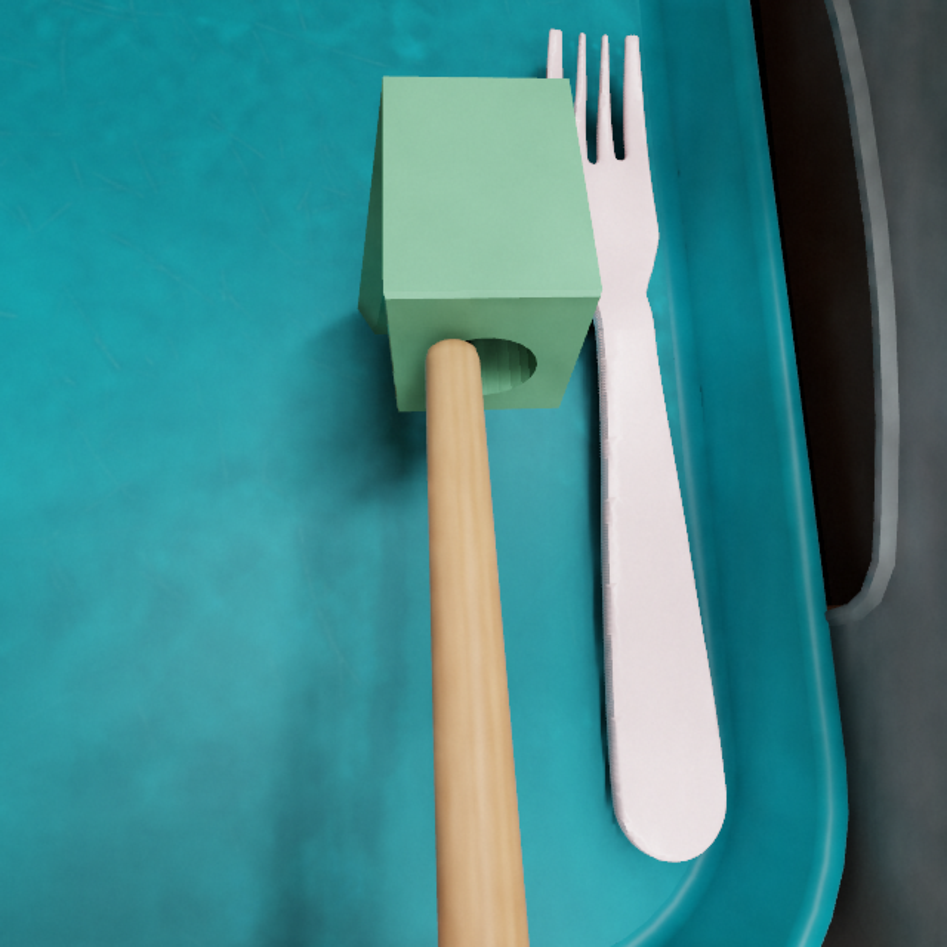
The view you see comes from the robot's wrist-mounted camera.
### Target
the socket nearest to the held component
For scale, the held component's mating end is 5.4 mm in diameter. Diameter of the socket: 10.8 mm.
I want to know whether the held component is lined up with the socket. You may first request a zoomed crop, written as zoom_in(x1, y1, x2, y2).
zoom_in(240, 120, 740, 620)
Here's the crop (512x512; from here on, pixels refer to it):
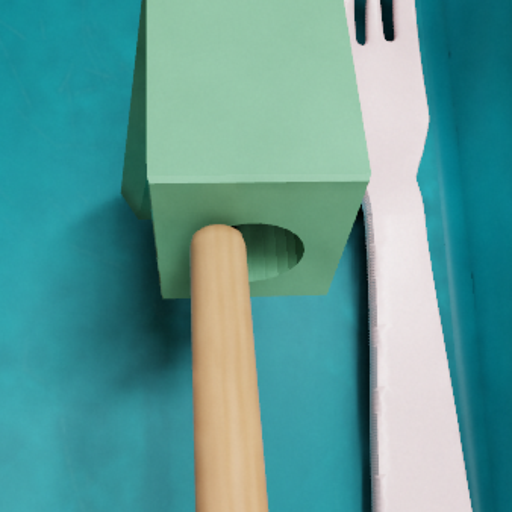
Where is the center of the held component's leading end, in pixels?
(216, 234)
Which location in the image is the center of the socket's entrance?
(249, 254)
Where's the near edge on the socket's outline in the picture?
(249, 223)
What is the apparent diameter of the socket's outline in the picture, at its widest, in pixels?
110 px
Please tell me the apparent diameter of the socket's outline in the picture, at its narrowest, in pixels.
58 px
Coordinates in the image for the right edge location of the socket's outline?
(304, 251)
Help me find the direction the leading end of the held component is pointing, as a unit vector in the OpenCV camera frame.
[-0.06, -0.93, 0.35]
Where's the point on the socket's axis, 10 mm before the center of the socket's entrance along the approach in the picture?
(256, 346)
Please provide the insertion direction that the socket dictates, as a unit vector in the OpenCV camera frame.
[-0.05, -0.93, 0.37]
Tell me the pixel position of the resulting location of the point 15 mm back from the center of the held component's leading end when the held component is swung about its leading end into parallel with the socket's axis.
(224, 390)
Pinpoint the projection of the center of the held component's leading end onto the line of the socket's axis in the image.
(250, 264)
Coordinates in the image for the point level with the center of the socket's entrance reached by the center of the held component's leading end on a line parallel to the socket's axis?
(216, 223)
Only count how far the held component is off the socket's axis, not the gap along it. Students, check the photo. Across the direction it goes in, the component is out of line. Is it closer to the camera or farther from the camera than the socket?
Closer
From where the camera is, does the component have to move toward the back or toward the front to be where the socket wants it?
back
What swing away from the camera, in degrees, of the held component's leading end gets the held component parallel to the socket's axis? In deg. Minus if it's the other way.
+1.3
